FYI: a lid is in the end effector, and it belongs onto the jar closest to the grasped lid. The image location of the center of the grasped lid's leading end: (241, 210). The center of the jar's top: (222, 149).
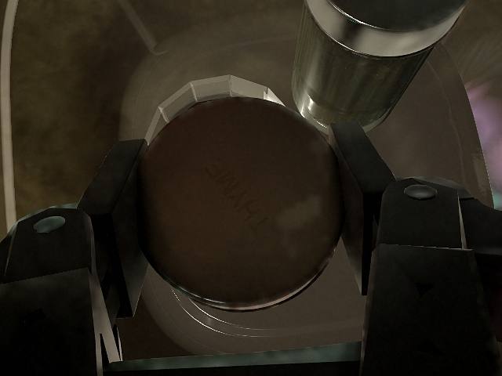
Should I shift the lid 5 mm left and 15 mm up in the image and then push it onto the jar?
Not yet. Swing the lid's top 2° right, pivoting on its lower end. Then make that move, and push it straight on.
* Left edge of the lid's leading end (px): (142, 211)
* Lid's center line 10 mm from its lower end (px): (238, 200)
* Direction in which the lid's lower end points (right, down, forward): [0.05, 0.24, 0.97]
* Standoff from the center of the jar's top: 3 mm
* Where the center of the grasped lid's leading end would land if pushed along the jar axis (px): (242, 213)
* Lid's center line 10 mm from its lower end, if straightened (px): (240, 201)
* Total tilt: 2°
